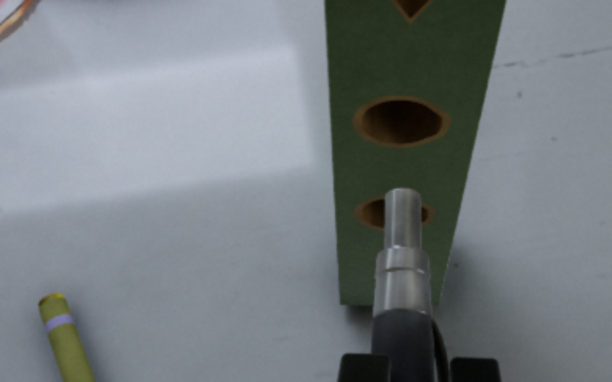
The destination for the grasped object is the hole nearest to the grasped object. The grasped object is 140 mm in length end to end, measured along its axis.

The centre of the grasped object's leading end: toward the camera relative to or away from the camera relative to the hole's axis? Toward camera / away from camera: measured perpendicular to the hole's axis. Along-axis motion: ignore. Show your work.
Leading end at [403, 194], hole at [402, 123]
Gap along the axis ≈ 21.9 mm
Pushed straight in, it lands at [402, 91]
Its miss has a component of 32.0 px toward the camera
Scale that way ≈ 2.96 px/mm
Offset = 32.0 / 2.96 = 10.8 mm
So: toward
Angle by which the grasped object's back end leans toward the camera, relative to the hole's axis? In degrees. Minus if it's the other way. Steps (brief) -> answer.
If it were straight, the grasped object would be seen about 62° from end-on
It's seen about 65° from end-on
Its back end leans 65 - 62 = 3° away from the camera, so its leading end points toward the camera
So: -3
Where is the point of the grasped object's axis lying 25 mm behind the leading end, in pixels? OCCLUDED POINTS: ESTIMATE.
[402, 337]
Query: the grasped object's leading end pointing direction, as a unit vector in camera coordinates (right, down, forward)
[-0.01, -0.89, 0.46]
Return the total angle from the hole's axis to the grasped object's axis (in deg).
3°
